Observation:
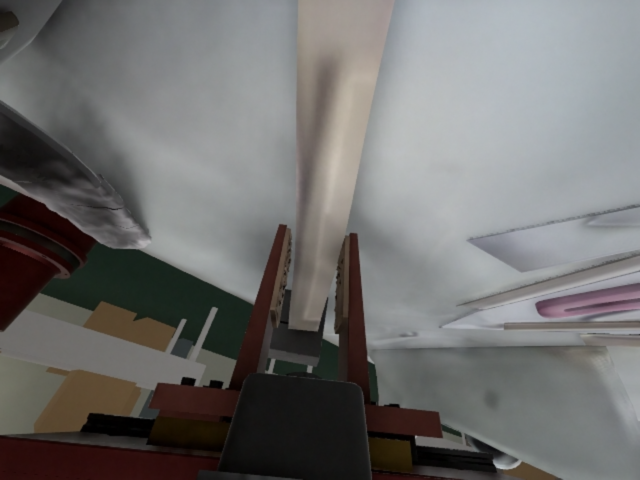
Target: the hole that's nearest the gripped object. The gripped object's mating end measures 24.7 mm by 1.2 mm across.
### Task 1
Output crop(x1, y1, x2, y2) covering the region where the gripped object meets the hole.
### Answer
crop(240, 260, 340, 360)
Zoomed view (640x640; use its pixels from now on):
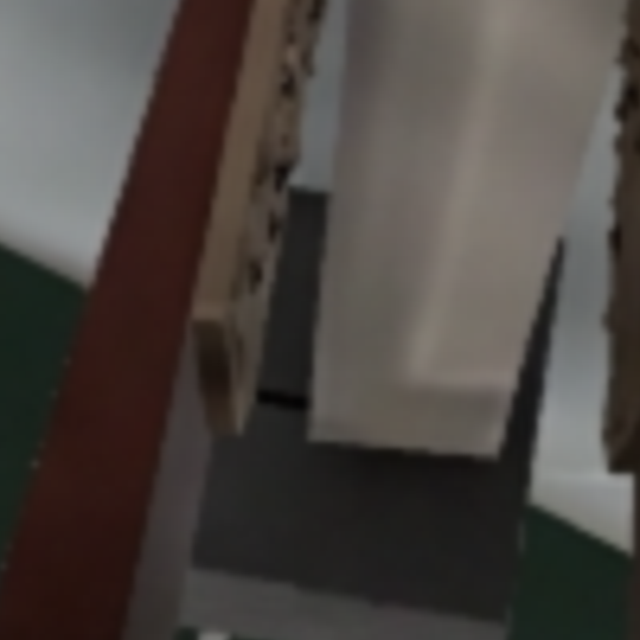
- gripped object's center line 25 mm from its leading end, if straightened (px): [410, 378]
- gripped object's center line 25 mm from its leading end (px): [414, 372]
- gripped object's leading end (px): [404, 445]
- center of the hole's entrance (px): [346, 412]

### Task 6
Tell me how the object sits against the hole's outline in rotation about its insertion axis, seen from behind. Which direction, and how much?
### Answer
Counterclockwise, 4 degrees

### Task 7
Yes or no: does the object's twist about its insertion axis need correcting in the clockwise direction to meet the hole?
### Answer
Yes

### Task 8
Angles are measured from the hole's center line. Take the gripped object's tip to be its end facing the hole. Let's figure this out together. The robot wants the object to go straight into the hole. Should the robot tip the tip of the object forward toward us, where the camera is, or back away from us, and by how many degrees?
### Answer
Back away from us, 2 degrees.

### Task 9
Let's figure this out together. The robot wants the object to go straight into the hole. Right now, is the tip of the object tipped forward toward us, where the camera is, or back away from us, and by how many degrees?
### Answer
Forward toward us, 2 degrees.
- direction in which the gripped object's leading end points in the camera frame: [-0.10, 0.62, 0.77]
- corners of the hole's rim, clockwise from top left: [254, 388], [441, 422], [439, 436], [251, 401]

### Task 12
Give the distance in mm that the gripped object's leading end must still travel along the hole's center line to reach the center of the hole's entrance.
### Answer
Can't tell exactly from this far: roughly 0 to 7 mm. A closer look would help.
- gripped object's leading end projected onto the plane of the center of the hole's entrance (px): [404, 446]

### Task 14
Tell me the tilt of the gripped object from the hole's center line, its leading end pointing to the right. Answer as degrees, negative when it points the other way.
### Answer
-1

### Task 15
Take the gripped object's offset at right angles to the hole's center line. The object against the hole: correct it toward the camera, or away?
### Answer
away
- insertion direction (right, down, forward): [-0.08, 0.60, 0.80]
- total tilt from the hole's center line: 2 degrees
